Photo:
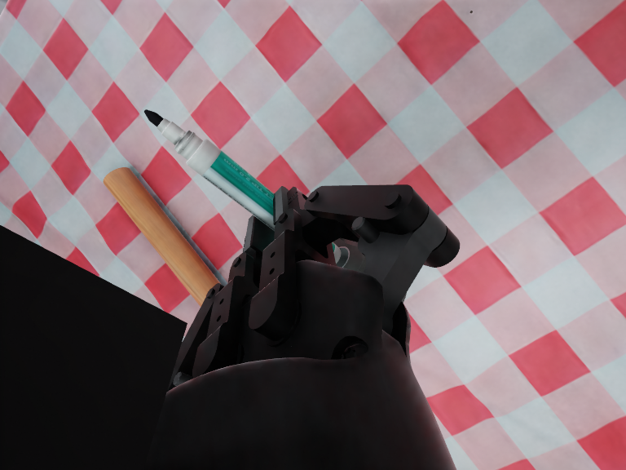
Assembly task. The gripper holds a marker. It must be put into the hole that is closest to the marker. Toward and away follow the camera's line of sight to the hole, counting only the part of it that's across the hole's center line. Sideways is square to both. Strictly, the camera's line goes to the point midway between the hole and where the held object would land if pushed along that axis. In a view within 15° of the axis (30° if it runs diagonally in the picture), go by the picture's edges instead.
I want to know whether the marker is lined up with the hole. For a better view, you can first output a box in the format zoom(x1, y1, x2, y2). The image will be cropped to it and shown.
zoom(310, 210, 410, 310)
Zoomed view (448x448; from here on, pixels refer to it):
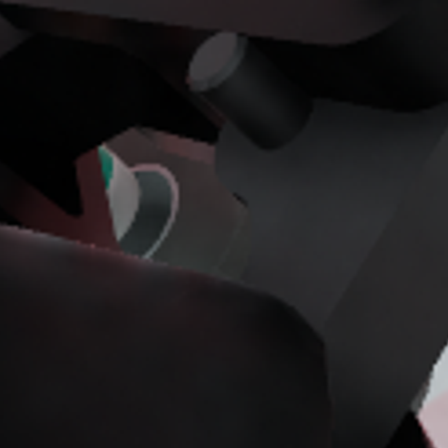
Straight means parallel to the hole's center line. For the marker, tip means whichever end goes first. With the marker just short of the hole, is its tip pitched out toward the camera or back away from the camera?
Out toward the camera
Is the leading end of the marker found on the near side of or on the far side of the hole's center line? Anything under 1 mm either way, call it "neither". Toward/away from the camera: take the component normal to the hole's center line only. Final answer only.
far side
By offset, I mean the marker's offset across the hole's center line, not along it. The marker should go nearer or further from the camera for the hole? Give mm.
Nearer, 2 mm.
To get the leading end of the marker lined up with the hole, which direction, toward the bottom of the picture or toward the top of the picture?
up
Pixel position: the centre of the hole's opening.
(123, 222)
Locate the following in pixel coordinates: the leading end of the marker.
(102, 220)
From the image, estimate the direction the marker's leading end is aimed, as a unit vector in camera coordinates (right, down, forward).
[0.70, 0.56, 0.45]
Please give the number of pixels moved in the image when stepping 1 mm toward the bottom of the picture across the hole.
7.2
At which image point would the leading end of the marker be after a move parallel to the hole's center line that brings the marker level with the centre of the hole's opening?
(110, 226)
